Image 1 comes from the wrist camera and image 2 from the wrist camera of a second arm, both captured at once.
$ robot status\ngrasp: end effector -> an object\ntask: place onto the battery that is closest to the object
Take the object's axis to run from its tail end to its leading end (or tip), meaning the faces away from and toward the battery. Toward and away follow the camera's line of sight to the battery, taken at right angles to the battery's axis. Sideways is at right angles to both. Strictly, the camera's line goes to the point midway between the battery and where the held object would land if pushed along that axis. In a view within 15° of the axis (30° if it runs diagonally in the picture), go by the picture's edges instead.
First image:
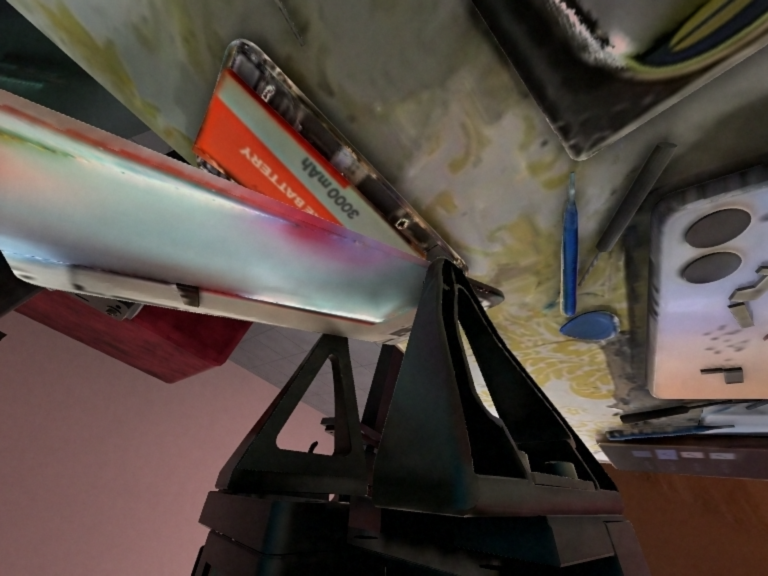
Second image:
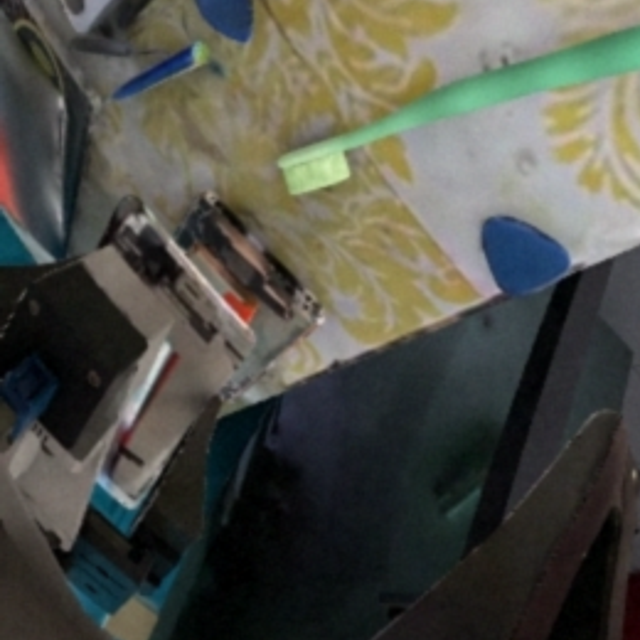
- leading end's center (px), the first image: [319, 284]
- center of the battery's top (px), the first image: [315, 207]
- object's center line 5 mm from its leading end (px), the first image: [319, 295]
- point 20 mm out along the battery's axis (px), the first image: [299, 228]
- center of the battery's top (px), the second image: [197, 331]
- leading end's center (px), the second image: [122, 373]
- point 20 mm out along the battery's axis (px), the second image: [176, 358]
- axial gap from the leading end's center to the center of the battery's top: 53 mm
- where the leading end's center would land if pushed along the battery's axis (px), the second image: [183, 296]
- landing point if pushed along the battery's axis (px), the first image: [358, 215]

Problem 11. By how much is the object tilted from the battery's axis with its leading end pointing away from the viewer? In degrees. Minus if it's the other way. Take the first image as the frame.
-1

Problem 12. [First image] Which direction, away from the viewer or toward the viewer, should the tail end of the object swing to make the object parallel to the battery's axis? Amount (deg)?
1 deg toward

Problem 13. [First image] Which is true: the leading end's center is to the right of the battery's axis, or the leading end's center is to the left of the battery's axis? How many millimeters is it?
20 mm right

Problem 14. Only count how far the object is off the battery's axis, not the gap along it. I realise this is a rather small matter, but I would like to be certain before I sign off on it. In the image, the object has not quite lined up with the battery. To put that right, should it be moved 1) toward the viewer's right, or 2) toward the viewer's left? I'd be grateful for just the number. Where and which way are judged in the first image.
2

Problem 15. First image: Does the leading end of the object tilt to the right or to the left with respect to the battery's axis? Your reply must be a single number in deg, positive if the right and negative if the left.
-24

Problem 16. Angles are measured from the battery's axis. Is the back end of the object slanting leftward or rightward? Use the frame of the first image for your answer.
It slants rightward.
